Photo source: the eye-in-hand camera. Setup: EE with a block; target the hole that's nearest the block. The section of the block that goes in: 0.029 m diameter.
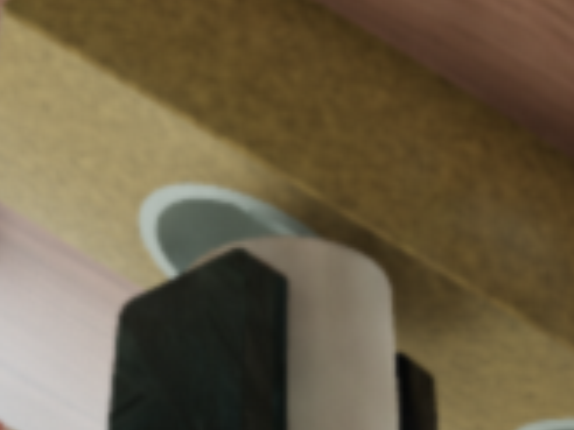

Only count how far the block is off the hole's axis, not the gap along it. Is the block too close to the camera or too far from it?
Too close
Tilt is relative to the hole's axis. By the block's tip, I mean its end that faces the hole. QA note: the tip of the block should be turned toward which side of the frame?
Right
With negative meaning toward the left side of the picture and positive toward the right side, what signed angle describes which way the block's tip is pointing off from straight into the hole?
-23°
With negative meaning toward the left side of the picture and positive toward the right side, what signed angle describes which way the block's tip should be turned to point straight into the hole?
+23°
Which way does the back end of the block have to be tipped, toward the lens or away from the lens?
Away from the lens
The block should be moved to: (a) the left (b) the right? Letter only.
a
